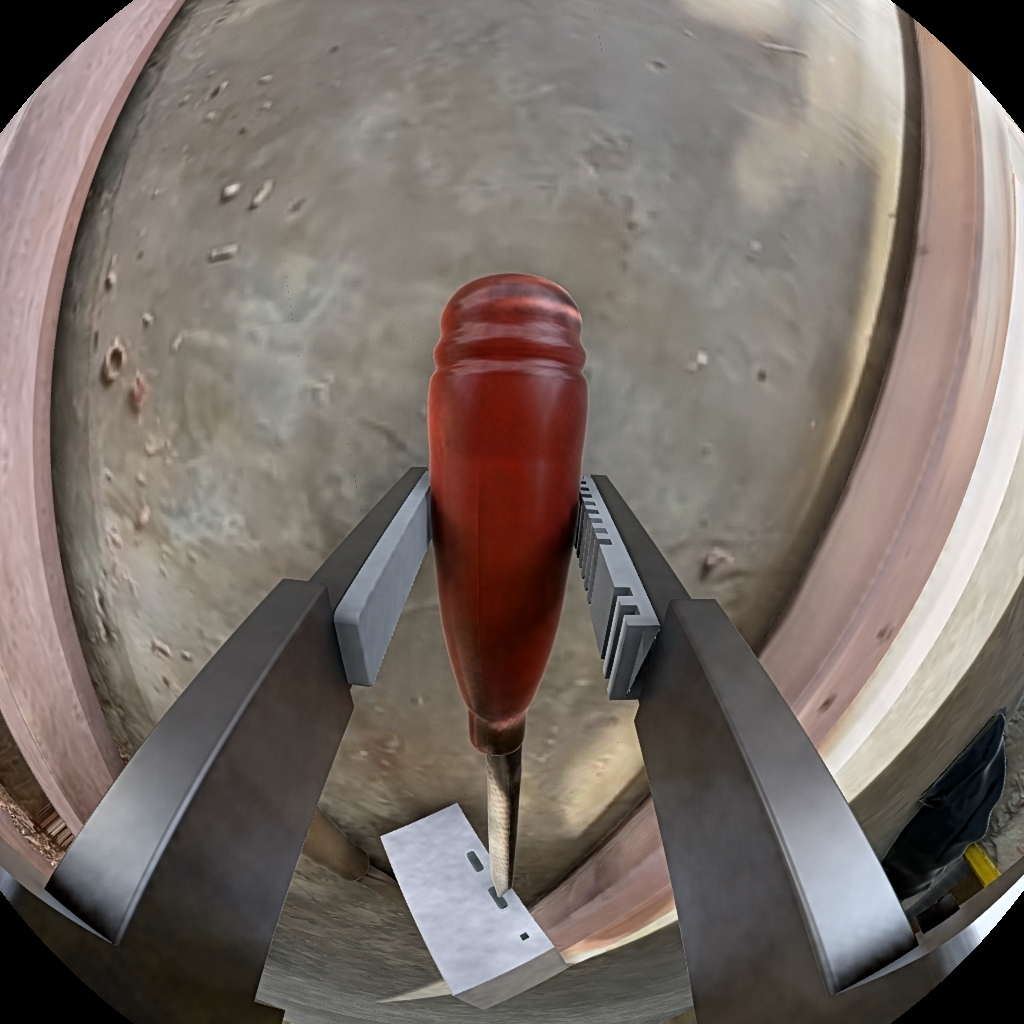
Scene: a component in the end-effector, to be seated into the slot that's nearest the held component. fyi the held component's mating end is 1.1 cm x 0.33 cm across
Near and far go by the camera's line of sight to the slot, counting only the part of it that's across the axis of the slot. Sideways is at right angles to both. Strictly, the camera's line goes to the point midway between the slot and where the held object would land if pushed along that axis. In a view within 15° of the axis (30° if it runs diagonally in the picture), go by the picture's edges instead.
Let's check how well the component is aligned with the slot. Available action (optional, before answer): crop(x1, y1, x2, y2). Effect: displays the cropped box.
crop(430, 840, 530, 940)
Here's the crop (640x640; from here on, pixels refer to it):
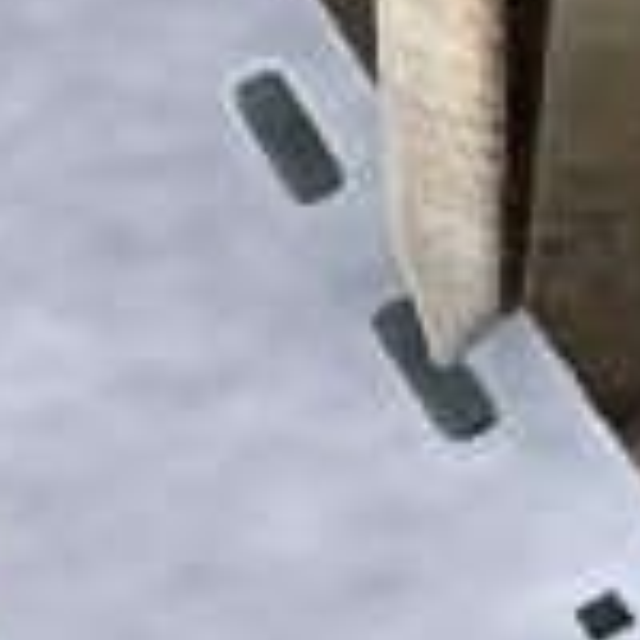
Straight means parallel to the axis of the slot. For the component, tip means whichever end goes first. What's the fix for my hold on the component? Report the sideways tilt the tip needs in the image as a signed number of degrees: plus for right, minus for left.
15°
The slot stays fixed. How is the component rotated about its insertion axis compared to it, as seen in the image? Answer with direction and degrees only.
counterclockwise 12 degrees
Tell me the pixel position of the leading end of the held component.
(453, 356)
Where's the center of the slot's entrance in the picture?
(434, 367)
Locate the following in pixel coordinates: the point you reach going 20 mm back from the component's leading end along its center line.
(458, 198)
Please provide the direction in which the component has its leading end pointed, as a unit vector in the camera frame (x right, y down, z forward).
[-0.03, 0.98, 0.19]
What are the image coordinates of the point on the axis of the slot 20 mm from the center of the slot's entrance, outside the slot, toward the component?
(348, 246)
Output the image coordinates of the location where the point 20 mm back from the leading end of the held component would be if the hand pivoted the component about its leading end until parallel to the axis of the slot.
(368, 232)
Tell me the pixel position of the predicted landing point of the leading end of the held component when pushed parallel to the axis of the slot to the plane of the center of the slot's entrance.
(459, 365)
